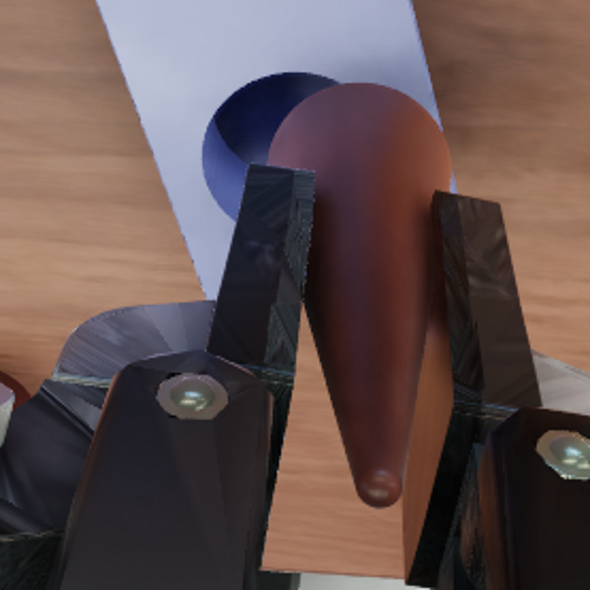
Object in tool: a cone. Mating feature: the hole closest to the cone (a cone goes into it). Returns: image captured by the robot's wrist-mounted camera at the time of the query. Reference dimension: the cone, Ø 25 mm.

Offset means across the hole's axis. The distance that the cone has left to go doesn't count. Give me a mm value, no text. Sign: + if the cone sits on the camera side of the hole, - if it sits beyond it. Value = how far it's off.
1.4
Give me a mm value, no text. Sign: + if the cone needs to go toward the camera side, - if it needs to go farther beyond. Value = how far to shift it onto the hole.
-1.4
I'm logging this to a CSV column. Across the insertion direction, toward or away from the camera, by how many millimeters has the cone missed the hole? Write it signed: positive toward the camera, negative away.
1.4
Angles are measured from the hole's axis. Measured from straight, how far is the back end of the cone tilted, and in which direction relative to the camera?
9°, toward the camera
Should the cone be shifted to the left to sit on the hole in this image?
Yes
